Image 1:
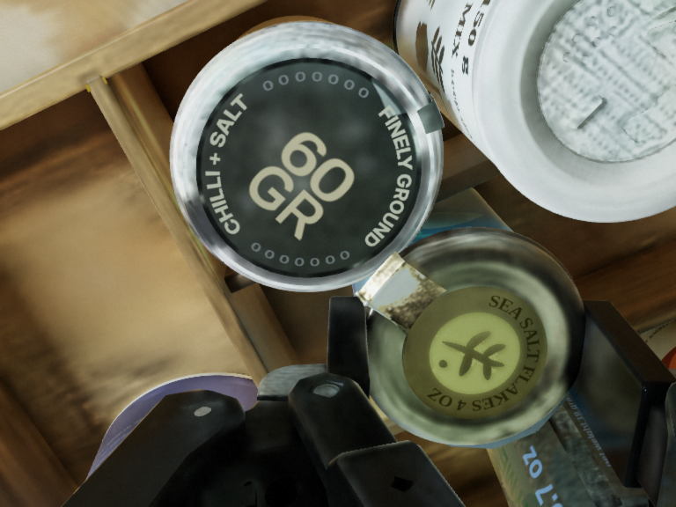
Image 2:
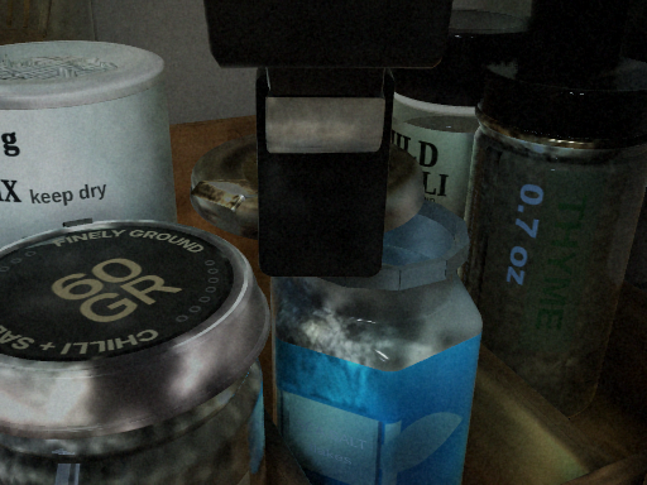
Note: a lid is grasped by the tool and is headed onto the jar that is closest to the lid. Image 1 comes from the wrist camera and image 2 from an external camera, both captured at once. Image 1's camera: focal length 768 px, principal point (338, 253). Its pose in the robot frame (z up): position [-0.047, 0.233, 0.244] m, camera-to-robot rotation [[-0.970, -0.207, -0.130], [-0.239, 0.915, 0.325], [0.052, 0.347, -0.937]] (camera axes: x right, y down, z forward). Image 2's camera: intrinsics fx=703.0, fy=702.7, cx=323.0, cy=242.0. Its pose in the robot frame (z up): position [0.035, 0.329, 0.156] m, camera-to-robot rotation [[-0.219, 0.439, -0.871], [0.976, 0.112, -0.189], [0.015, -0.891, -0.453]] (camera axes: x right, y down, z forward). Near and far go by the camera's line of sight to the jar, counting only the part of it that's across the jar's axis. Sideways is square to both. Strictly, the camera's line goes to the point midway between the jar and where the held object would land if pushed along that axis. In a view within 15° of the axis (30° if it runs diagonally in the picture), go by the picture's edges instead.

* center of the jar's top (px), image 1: (486, 372)
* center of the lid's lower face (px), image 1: (468, 335)
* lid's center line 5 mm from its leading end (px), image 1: (472, 345)
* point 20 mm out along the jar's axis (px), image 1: (509, 419)
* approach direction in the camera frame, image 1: [-0.05, -0.35, 0.94]
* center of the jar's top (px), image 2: (375, 225)
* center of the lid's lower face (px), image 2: (307, 191)
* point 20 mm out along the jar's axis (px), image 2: (380, 142)
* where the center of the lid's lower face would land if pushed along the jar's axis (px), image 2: (307, 240)
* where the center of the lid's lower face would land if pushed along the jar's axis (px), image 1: (457, 312)

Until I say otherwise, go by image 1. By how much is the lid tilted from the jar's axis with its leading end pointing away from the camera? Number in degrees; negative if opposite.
1

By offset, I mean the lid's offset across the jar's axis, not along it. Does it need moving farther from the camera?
Yes.

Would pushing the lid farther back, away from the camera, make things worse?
No

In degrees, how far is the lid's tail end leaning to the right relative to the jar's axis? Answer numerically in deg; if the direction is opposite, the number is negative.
-1

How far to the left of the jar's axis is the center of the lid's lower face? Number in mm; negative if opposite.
0
